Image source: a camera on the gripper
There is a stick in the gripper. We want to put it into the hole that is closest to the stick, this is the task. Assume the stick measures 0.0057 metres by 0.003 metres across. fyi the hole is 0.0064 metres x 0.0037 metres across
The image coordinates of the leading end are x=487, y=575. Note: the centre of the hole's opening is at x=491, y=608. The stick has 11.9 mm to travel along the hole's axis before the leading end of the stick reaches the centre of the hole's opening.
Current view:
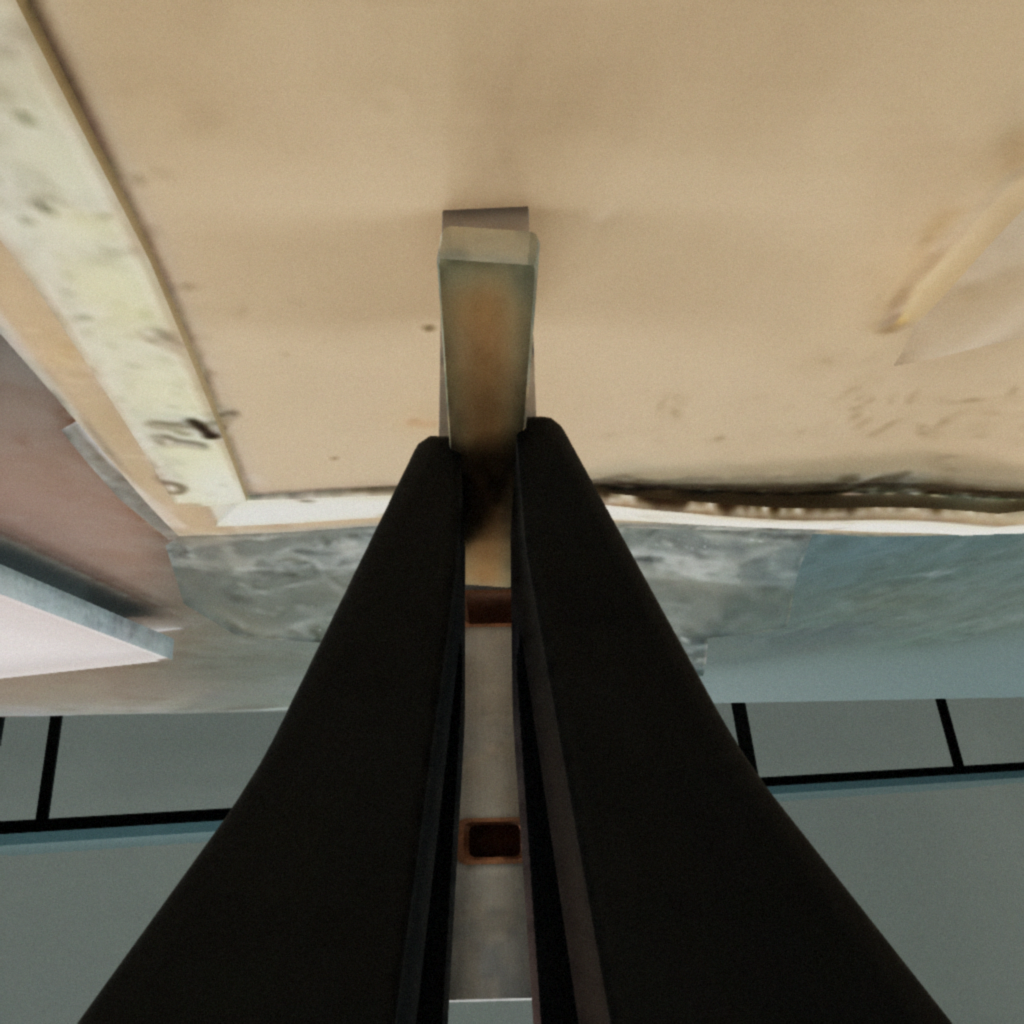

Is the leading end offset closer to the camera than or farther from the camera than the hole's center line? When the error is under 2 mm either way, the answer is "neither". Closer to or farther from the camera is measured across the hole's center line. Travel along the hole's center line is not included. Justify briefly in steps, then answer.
Leading end at x=487, y=575, hole at x=491, y=608
Gap along the axis ≈ 11.9 mm
Pushed straight in, it lands at x=488, y=606
Its miss has a component of 1.9 px farther from the camera
Scale that way ≈ 8.27 px/mm
Offset = 1.9 / 8.27 = 0.2 mm
Answer: neither
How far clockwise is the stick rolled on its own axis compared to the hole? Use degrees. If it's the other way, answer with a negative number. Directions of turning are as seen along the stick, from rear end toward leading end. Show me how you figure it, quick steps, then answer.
Across its leading end, its midline runs from x=459, y=573 to x=514, y=577
Matched to the hole, that would run from x=459, y=575 to x=514, y=574
So it's rolled about 5° clockwise
Answer: 5
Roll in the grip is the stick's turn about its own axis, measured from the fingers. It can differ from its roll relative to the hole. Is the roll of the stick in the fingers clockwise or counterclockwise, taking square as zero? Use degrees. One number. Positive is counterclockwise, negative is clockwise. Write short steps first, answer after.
Across its leading end, its midline runs from x=459, y=573 to x=514, y=577
Square in the fingers, that would run from x=459, y=575 to x=514, y=574
So it's rolled about 5° clockwise
Answer: -5
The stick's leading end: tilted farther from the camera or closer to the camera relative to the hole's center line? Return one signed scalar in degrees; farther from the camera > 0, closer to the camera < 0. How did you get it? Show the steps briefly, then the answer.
Leading end at x=487, y=575
30 mm back along its center line: x=488, y=395
If it were straight, that would be at x=480, y=440
The difference has a component of 45.8 px farther from the camera
At about 12.6 px/mm, that's 45.8 / 12.6 = 3.6 mm
Its rear end leans asin(3.6 / 30) = 7° that way, so its leading end points closer to the camera
Answer: -7
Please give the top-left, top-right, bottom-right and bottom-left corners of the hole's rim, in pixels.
x=464, y=593, x=517, y=592, x=518, y=623, x=463, y=623
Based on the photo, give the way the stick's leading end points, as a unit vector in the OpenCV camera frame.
[-0.03, 0.49, 0.87]
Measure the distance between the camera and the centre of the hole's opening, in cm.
9.4 cm
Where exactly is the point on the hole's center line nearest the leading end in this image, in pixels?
x=489, y=576
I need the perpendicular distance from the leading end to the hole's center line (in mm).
0.4
